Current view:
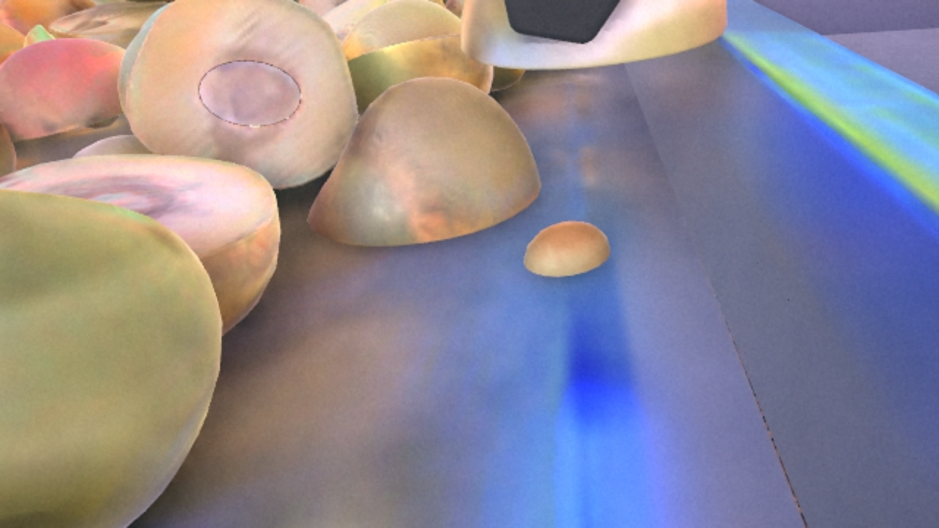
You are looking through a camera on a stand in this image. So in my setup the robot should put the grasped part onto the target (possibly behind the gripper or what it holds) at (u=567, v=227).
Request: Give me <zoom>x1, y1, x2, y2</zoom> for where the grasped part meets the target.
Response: <zoom>370, 0, 810, 440</zoom>
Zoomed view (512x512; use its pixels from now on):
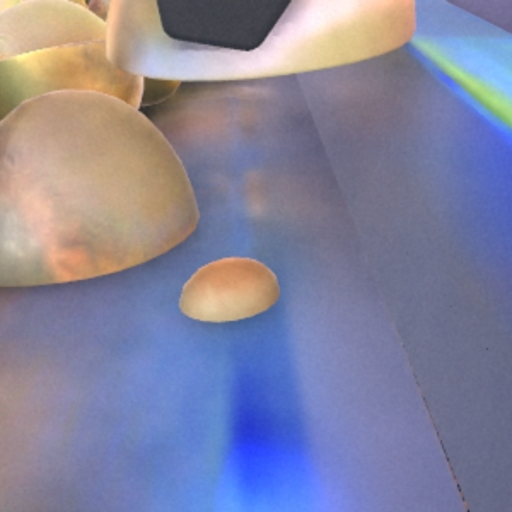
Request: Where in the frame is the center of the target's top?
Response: (230, 264)
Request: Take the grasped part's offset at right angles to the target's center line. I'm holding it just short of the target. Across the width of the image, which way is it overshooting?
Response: To the right.
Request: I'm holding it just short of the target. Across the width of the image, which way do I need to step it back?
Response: To the left.
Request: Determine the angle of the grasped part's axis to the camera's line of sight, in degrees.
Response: 78
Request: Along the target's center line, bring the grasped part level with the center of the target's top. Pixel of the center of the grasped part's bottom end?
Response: (246, 252)
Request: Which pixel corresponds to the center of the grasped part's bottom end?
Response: (251, 41)
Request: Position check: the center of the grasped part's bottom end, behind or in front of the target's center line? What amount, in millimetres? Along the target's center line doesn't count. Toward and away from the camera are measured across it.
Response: 5.7 mm behind
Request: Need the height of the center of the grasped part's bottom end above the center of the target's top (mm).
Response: 44.9
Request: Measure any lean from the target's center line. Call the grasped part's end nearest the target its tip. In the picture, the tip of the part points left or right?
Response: right
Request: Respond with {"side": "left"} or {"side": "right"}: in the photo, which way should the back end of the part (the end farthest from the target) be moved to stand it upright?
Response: {"side": "right"}
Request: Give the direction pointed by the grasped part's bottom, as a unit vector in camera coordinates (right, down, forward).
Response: [0.12, 0.83, 0.54]
